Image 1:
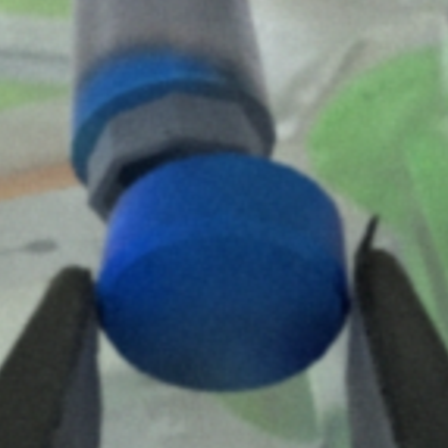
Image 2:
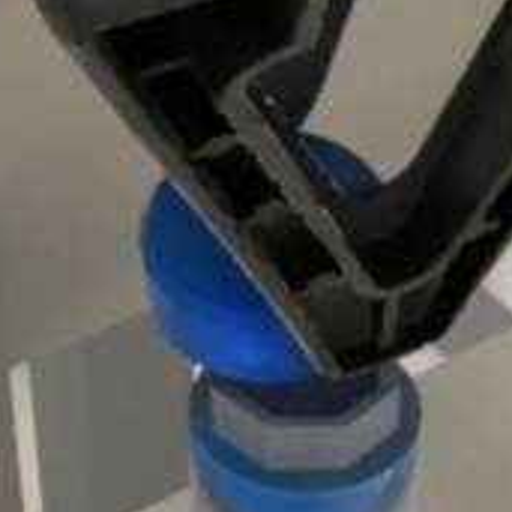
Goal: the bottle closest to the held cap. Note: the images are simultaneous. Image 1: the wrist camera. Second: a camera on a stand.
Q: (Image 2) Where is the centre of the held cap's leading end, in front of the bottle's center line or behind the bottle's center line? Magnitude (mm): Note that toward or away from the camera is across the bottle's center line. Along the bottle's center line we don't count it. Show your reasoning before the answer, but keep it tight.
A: Image 2: leading end at (273, 278), bottle at (304, 358)
Image 1: leading end at (226, 241), bottle at (179, 195)
Let g be the gap along the axis, d the offset away from image 2's camera, and s the offset to the right in image 2
s ≈ -3.5 mm
In image 2 it looks 8.1 mm out along the axis: 0.73 g + 0.68 d + 0.01 s = 8.1
In image 1 it looks 4.4 mm across the axis (right is positive): 0.89 d - 0.46 s = 4.4
Solving: g = 8.2 mm, d = 3.1 mm
So: 3.1 mm behind

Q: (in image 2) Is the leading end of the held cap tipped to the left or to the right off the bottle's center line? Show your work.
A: Leading end at (273, 278)
10 mm back along its center line: (268, 215)
If it were straight, that would be at (274, 201)
The difference has a component of 5.7 px to the left
At about 10.09 px/mm, that's 5.7 / 10.09 = 0.6 mm
Its tail end leans asin(0.6 / 10) = 3° that way, so its leading end points to the right
So: right

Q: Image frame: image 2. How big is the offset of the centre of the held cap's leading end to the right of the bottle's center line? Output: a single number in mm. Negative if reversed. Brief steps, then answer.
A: Leading end at (273, 278), bottle at (304, 358)
Gap along the axis ≈ 8.1 mm
Pushed straight on, it lands at (272, 337)
Its miss has a component of 33.3 px to the left
Scale that way ≈ 9.52 px/mm
Offset = 33.3 / 9.52 = 3.5 mm
So: -3.5

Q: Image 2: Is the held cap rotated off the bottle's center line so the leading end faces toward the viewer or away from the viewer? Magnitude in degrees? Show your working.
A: If it were straight, the held cap would be seen about 50° from end-on
It's seen about 39° from end-on
Its tail end leans 50 - 39 = 11° toward the viewer, so its leading end points away from the viewer
So: 11 degrees away
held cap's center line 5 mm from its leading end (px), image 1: (224, 279)
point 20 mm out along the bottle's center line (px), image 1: (196, 360)
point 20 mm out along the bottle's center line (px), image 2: (309, 207)
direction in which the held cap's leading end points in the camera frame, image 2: [0.03, 0.67, 0.74]
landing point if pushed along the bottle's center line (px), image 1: (217, 181)
